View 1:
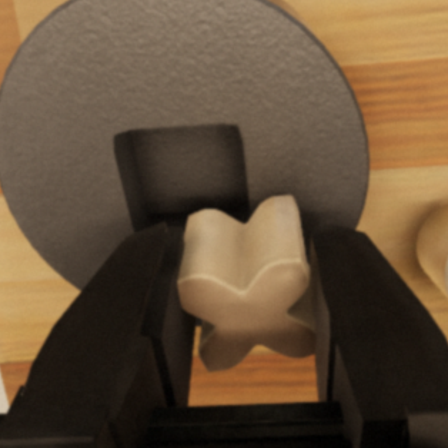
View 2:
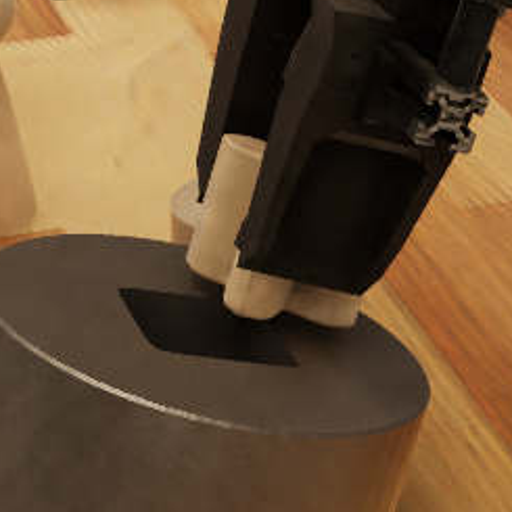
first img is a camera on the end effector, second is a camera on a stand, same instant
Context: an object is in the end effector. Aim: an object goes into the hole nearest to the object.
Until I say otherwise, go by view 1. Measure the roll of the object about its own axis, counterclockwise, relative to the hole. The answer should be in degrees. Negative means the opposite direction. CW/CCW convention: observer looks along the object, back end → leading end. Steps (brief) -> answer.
Across its leading end, its midline runs from (199,256) to (304,237)
Matched to the hole, that would run from (198,250) to (304,243)
So it's rolled about 8° counterclockwise
So: 8

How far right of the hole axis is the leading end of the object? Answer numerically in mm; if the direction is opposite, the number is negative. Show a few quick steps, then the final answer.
Leading end at (251,247), hole at (185,187)
Gap along the axis ≈ 2.1 mm
Pushed straight in, it lands at (251,242)
Its miss has a component of 72.2 px right
Scale that way ≈ 4.35 px/mm
Offset = 72.2 / 4.35 = 16.6 mm
So: 16.6

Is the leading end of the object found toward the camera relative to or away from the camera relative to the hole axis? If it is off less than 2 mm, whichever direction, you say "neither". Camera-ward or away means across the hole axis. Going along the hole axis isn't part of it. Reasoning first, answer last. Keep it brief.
View 1: leading end at (251,247), hole at (185,187)
View 2: leading end at (266,295), hole at (206,326)
Let g be the gap along the axis, d the offset away from view 1's camera, and s the offset to the right in view 1
s ≈ 16.6 mm
In view 1 it looks 8.9 mm out along the axis: 0.44 g + 0.89 d - 0.16 s = 8.9
In view 2 it looks 8.4 mm out along the axis: 0.94 g + 0.06 d + 0.35 s = 8.4
Solving: g = 2.0 mm, d = 12.0 mm
So: Away

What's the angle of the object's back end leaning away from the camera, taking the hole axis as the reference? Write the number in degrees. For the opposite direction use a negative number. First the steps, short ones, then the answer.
Leading end at (251,247)
20 mm back along its center line: (251,301)
If it were straight, that would be at (251,299)
The difference has a component of 2.1 px away from the camera
At about 3.98 px/mm, that's 2.1 / 3.98 = 0.5 mm
Its back end leans asin(0.5 / 20) = 1° that way, so its leading end points toward the camera
So: 1
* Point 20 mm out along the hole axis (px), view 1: (172,232)
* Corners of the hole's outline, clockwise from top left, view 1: (108,131), (241,121), (252,236), (136,244)
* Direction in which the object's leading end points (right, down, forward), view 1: [-0.01, -0.56, 0.83]
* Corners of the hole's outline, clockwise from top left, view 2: (112,284), (255,304), (302,369), (153,350)
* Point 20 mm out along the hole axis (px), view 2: (235,222)
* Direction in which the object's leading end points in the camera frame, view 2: [-0.28, 0.90, 0.32]
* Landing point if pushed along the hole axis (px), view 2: (263,306)
